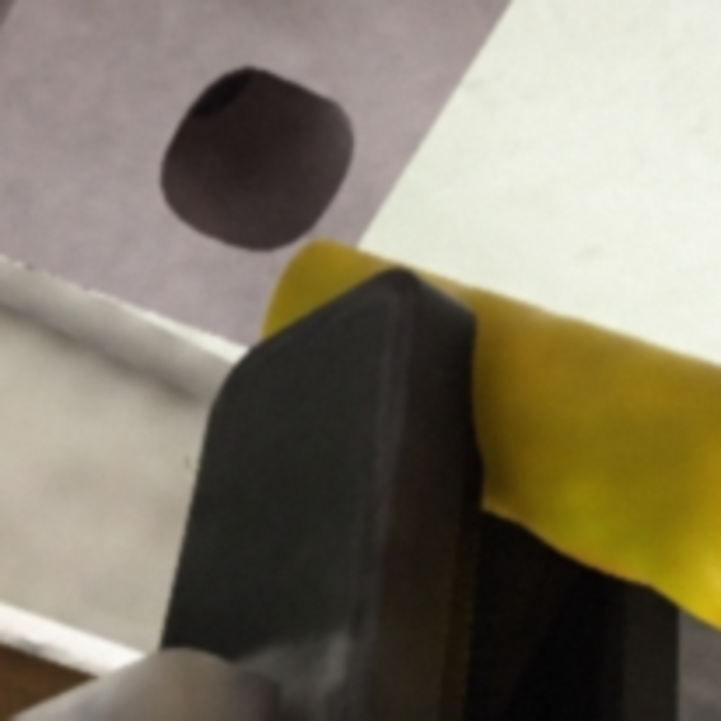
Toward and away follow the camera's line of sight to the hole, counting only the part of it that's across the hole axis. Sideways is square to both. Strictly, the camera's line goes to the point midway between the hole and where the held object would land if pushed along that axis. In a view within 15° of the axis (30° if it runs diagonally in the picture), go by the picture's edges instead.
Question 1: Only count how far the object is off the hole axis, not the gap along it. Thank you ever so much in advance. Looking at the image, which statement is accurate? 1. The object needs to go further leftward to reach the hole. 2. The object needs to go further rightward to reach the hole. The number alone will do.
2
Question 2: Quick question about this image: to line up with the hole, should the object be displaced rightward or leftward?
It should be displaced rightward.
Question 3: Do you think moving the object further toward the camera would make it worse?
No
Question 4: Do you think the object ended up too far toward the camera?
No
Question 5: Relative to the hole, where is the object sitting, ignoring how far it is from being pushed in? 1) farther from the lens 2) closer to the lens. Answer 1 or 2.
1
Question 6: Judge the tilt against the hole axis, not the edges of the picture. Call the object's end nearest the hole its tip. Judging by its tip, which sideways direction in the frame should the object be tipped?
Right
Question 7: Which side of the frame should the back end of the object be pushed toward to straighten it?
Left
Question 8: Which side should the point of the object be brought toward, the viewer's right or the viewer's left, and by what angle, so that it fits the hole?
The viewer's right, 18°
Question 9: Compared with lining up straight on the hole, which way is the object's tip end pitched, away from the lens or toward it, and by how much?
Away from the lens, 12°
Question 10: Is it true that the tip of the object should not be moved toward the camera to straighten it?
No
